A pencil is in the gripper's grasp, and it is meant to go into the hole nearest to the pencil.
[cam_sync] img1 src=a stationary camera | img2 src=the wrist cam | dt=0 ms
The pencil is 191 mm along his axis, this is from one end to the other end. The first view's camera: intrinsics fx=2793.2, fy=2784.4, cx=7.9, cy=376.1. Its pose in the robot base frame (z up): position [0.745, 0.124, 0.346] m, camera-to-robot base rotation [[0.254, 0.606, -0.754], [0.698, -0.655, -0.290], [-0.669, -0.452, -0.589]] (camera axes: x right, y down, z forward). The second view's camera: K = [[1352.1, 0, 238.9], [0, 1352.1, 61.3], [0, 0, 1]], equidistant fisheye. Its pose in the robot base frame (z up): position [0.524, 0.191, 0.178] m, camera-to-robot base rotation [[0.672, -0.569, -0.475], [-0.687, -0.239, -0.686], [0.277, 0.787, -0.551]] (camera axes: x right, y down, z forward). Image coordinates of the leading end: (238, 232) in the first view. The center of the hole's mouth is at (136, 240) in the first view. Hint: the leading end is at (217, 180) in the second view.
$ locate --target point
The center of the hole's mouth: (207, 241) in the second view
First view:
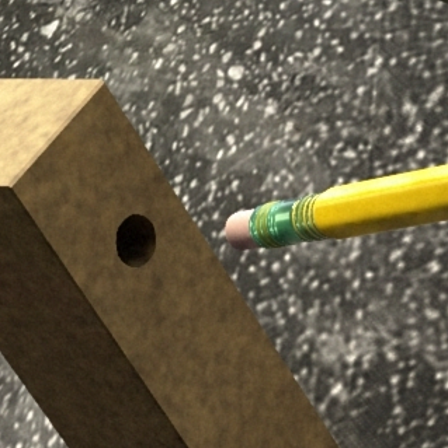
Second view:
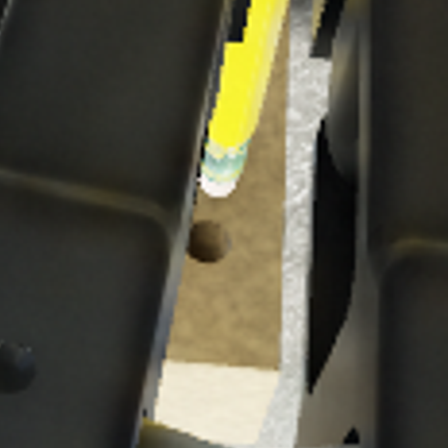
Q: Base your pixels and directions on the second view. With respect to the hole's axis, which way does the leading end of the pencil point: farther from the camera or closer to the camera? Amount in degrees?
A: 11° farther
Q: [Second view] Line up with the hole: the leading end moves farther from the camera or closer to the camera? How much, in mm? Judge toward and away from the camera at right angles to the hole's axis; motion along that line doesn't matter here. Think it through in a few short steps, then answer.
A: The second view: leading end at (217, 180), hole at (207, 241)
The first view: leading end at (238, 232), hole at (136, 240)
Let g be the gap along the axis, d the offset away from the second view's camera, and s the offset to the right in the second view
s ≈ -0.3 mm
In the second view it looks 10.4 mm out along the axis: 0.5 g + 0.87 d = 10.4
In the first view it looks -2.6 mm across the axis (down is positive): 0.78 d + 0.63 s = -2.6
Solving: g = 26.2 mm, d = -3.1 mm
Answer: 3.1 mm farther
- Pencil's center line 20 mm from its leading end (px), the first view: (315, 217)
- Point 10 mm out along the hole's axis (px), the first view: (176, 243)
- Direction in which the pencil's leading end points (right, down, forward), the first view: [-0.53, 0.07, 0.85]
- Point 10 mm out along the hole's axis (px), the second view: (212, 214)
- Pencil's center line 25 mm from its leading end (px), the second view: (229, 121)
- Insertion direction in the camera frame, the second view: [-0.12, 0.60, 0.79]
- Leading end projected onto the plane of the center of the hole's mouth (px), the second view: (202, 255)
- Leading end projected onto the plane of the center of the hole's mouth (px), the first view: (129, 225)
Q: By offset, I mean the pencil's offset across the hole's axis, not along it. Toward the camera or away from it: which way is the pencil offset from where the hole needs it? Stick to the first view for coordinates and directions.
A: Toward
